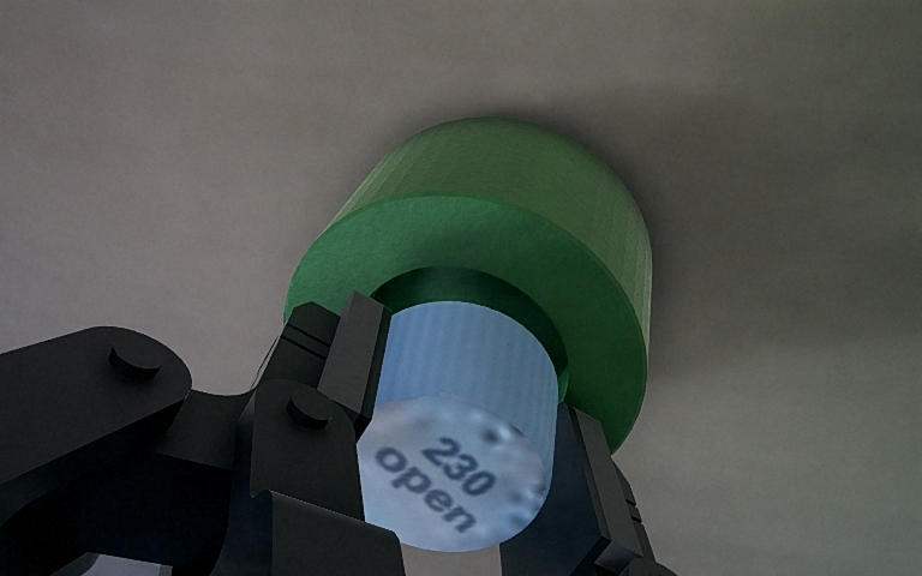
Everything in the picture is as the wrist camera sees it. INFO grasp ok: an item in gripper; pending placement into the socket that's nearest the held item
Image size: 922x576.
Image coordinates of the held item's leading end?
(456, 382)

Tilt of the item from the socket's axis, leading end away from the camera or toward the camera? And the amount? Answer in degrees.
toward, 1°

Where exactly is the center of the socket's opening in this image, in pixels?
(457, 364)

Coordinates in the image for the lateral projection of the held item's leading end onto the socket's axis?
(450, 382)

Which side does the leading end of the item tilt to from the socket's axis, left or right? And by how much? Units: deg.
left, 7°

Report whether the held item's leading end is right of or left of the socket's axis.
right

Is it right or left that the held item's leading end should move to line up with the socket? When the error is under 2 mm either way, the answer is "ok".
ok

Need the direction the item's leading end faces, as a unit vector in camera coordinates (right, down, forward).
[0.11, -0.54, 0.84]

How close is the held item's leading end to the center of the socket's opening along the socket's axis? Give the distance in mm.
5.3 mm

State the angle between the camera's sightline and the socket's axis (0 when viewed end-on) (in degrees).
37°

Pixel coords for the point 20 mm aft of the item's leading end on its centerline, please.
(440, 468)

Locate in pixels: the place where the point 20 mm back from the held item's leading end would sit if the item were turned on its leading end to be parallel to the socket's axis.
(426, 461)

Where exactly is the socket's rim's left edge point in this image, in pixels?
(353, 324)

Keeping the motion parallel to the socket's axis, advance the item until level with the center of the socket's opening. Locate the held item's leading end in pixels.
(462, 364)

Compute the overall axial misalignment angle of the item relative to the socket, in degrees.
7°
